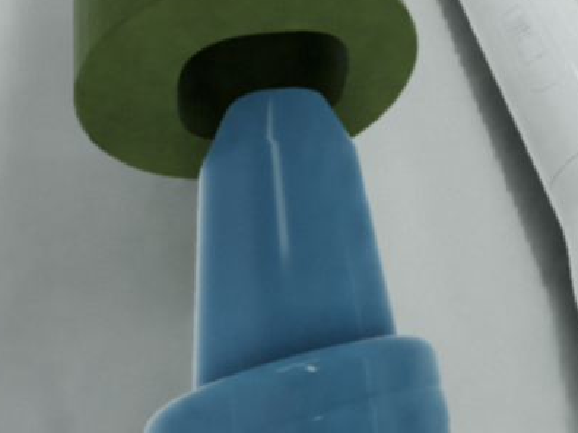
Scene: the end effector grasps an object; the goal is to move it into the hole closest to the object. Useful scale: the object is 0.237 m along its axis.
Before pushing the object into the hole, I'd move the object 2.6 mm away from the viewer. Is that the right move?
No. That move goes the wrong way. Swing the object's back end 7° to the right and 8° toward the viewer, pivoting on its leading end. Move the object 2.6 mm toward the viewer. Then slide it straight in.
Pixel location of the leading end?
(275, 115)
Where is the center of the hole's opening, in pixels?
(267, 88)
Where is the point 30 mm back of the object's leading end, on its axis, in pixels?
(295, 330)
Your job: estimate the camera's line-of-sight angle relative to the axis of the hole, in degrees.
52°
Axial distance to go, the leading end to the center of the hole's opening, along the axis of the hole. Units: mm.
3.3 mm
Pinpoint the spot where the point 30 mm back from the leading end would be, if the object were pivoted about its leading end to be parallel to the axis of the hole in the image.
(322, 310)
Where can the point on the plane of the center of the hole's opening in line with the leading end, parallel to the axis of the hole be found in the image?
(271, 98)
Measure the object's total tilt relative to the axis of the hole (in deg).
11°
